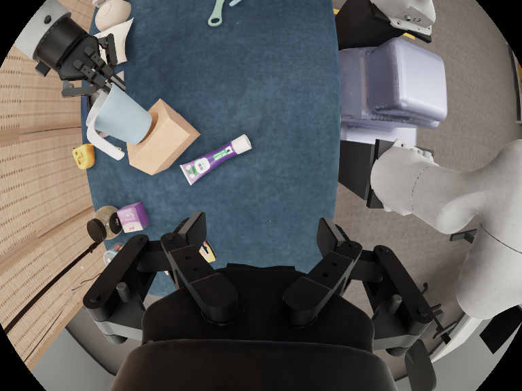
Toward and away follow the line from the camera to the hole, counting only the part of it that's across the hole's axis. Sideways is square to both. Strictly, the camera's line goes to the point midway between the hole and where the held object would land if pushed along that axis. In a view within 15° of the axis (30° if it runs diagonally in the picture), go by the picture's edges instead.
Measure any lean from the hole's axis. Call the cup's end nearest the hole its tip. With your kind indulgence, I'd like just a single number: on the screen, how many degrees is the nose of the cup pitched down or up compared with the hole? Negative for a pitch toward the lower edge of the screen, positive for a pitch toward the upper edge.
+2°

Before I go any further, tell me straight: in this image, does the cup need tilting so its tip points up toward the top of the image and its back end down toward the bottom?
No

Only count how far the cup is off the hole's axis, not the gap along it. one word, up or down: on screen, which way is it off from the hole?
down
